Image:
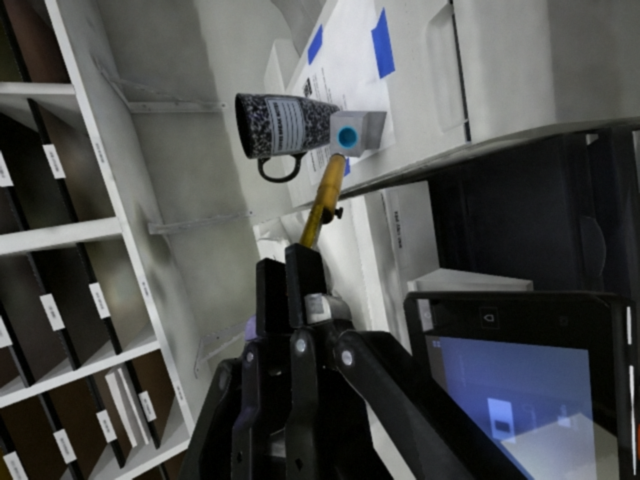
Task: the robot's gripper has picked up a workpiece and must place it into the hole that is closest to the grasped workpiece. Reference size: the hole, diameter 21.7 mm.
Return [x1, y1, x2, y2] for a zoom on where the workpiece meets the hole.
[280, 110, 380, 210]
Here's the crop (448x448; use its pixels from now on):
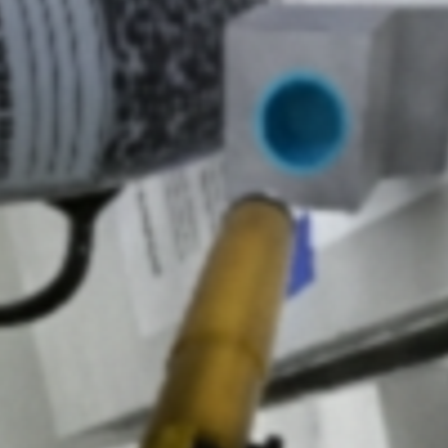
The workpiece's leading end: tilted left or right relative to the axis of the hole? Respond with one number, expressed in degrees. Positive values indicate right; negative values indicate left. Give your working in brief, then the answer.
Leading end at (267, 201)
50 mm back along its center line: (242, 285)
If it were straight, that would be at (202, 276)
The difference has a component of 40.0 px right
At about 4.36 px/mm, that's 40.0 / 4.36 = 9.2 mm
Its rear end leans asin(9.2 / 50) = 11° that way, so its leading end points left
=> -11
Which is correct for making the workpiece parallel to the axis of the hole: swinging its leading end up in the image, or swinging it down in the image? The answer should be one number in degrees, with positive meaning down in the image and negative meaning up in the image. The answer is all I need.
1
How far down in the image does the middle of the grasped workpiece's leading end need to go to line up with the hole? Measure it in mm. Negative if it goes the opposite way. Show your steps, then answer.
Leading end at (267, 201), hole at (301, 124)
Gap along the axis ≈ 26.8 mm
Pushed straight in, it lands at (295, 169)
Its miss has a component of 45.5 px down in the image
Scale that way ≈ 3.86 px/mm
Offset = 45.5 / 3.86 = 11.8 mm
=> -11.8
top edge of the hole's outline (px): (304, 79)
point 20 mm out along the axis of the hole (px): (280, 145)
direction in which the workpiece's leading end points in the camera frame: [0.18, -0.66, 0.73]
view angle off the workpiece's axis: 21 deg
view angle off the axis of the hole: 21 deg
